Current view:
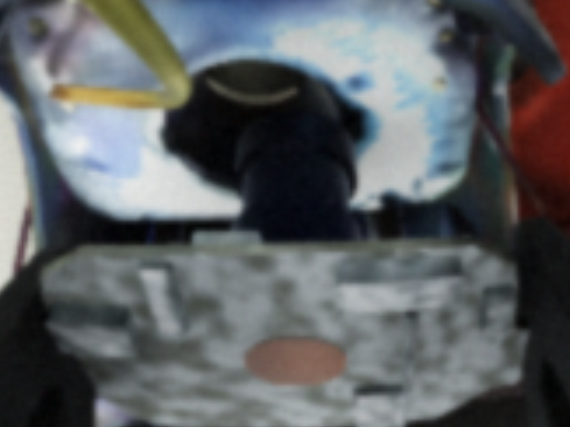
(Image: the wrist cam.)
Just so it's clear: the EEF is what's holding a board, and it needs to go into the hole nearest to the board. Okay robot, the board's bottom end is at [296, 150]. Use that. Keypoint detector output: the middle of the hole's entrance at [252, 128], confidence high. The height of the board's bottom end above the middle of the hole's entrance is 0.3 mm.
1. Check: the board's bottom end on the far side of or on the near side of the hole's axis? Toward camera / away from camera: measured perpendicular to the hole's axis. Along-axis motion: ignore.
Far side
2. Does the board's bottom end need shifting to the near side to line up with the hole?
Yes
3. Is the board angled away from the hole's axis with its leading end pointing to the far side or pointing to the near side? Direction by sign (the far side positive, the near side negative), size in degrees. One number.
0
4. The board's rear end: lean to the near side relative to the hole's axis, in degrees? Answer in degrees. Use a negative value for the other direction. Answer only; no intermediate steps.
0
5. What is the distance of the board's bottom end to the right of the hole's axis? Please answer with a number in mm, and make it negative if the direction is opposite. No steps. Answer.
5.9
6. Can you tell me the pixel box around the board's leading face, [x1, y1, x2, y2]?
[237, 107, 355, 190]
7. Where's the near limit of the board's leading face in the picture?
[297, 107]
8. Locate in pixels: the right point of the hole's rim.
[342, 130]
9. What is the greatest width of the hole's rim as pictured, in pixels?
177 px
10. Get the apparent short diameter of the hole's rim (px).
126 px
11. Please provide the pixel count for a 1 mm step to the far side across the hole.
5.3
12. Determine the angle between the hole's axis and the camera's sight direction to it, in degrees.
44°
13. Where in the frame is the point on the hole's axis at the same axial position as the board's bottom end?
[252, 130]
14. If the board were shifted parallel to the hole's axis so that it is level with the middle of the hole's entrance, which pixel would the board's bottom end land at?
[296, 149]
